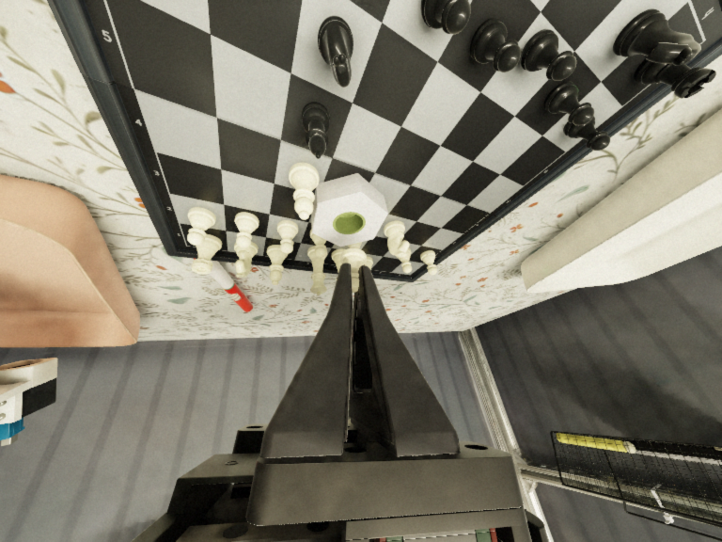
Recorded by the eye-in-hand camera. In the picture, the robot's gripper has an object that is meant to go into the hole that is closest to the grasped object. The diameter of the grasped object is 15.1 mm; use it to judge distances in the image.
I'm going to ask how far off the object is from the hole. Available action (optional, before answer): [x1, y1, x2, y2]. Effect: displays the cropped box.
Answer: [280, 170, 450, 340]
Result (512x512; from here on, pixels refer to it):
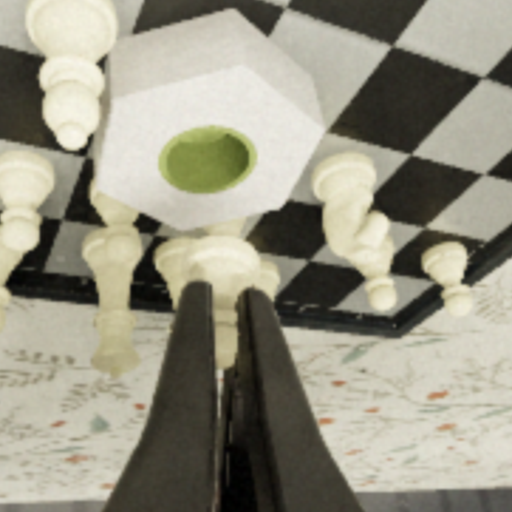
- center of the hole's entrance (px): [207, 161]
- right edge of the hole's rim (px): [249, 156]
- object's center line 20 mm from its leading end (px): [220, 346]
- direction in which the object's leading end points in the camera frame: [-0.01, -0.80, 0.60]
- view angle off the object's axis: 49°
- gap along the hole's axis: 29.0 mm
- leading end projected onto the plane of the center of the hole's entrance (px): [206, 148]
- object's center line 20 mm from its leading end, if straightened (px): [232, 353]
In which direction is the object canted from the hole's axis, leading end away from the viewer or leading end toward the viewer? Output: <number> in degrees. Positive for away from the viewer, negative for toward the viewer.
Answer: 8
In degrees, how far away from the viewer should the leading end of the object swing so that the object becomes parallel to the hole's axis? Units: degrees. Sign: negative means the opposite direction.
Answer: -8
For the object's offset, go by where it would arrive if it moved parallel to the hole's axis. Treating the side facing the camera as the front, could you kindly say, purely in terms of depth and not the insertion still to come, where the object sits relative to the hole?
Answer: In front of it
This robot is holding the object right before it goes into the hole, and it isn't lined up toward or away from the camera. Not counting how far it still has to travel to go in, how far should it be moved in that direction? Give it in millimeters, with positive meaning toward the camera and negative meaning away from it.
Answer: -4.2 mm
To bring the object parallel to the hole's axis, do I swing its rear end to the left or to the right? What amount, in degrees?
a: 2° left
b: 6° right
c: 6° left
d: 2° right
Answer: b
